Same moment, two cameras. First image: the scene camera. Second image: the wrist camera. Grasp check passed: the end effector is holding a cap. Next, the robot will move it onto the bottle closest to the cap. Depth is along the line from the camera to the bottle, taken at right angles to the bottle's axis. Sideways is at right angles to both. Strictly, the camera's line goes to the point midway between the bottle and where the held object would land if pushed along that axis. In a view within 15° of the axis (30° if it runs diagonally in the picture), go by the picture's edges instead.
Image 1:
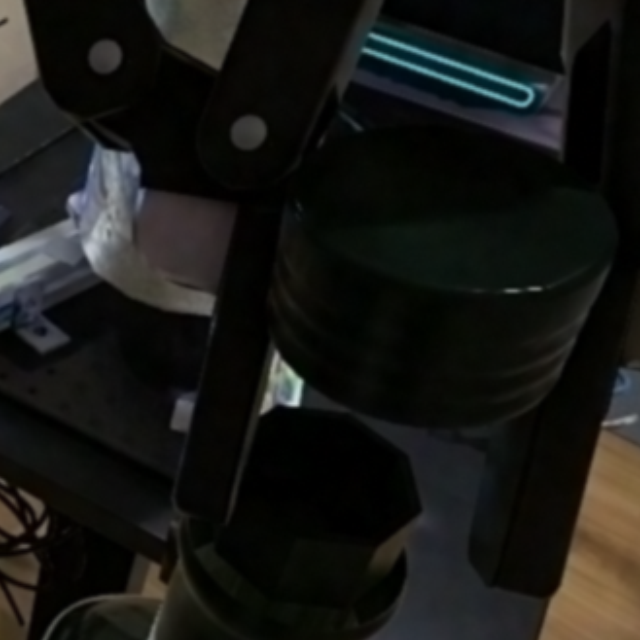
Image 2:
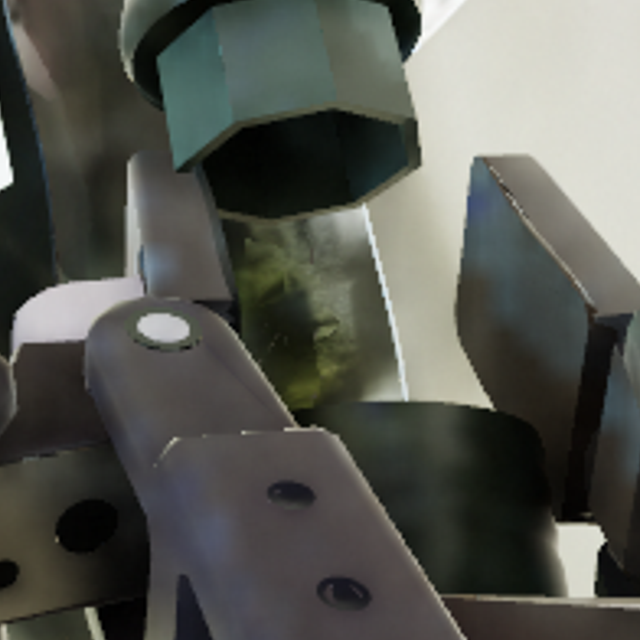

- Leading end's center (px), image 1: (408,329)
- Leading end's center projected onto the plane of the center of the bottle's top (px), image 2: (310,184)

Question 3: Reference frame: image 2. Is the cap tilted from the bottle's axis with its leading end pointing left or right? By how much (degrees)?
Right, 6 deg
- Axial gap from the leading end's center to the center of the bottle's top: 28.4 mm

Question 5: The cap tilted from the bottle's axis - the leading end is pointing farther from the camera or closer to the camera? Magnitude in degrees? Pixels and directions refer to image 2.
Closer, 1 deg
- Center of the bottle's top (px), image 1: (325,471)
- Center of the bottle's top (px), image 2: (301,167)
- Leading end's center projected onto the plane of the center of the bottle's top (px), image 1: (333,495)
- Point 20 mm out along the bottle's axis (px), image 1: (373,359)
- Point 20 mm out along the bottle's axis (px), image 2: (341,353)
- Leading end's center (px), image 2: (369,452)
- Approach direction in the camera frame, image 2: [-0.09, -0.83, 0.55]
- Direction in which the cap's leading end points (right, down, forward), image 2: [0.01, -0.86, 0.51]
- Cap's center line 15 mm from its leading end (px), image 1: (444,217)

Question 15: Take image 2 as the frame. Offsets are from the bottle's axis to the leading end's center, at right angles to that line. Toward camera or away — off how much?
4.2 mm away from the camera.

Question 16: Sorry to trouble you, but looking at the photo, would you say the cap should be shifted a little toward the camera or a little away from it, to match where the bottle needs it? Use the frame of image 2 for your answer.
toward
